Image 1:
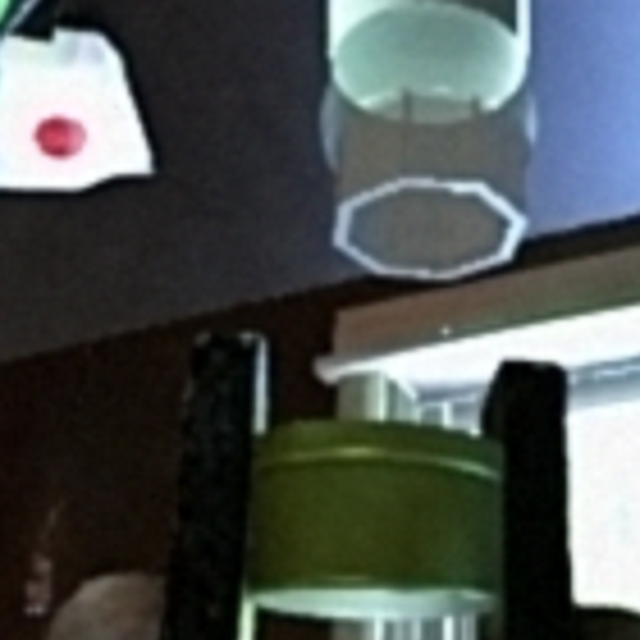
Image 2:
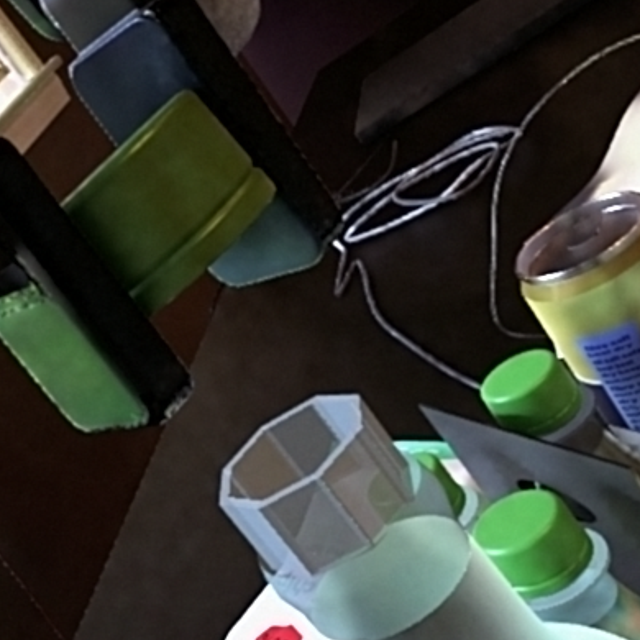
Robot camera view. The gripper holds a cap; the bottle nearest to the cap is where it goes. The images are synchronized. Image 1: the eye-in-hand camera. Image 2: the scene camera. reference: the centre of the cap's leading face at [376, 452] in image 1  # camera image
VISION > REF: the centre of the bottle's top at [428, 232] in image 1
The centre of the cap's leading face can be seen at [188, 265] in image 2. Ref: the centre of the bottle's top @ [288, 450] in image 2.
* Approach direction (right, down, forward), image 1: [0.02, -0.91, 0.42]
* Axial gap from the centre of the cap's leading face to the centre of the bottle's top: 27 mm
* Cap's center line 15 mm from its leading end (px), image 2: [107, 173]
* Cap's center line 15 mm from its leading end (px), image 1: [371, 596]
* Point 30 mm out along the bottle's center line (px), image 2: [149, 271]
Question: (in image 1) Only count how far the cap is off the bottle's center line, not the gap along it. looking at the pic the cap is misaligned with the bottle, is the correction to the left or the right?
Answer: to the right
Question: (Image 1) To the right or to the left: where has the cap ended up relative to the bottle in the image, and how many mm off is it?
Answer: To the left, 5 mm
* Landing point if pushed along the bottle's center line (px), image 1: [381, 232]
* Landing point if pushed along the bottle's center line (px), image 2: [307, 422]
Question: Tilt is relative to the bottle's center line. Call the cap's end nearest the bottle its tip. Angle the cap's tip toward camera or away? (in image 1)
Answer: away
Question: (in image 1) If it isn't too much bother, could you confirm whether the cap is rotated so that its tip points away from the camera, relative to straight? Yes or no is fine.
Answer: No
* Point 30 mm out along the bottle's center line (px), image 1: [427, 481]
